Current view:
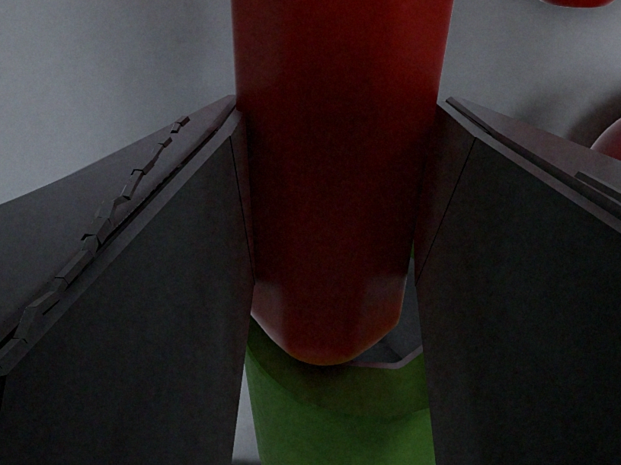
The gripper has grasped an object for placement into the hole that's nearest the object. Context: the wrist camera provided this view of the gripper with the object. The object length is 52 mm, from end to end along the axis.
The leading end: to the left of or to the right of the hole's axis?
Left

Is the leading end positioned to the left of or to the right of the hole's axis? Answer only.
Left

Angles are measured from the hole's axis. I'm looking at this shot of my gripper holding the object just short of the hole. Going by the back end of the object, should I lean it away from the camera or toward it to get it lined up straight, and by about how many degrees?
Toward the camera, 6.2°

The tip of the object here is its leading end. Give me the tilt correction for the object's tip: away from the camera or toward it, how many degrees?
Away from the camera, 6.2°

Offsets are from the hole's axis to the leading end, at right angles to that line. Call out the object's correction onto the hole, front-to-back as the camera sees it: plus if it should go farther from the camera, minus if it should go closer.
+5.4 mm

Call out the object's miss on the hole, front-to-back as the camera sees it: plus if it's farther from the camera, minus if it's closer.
-5.4 mm

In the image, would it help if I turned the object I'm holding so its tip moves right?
Yes

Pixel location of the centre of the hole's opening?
(367, 302)

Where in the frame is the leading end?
(322, 331)

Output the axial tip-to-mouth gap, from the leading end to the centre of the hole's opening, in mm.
0.6

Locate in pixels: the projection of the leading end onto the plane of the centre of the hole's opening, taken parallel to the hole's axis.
(322, 334)

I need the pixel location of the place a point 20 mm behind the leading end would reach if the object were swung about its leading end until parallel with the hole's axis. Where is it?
(323, 211)

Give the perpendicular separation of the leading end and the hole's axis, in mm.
7.6
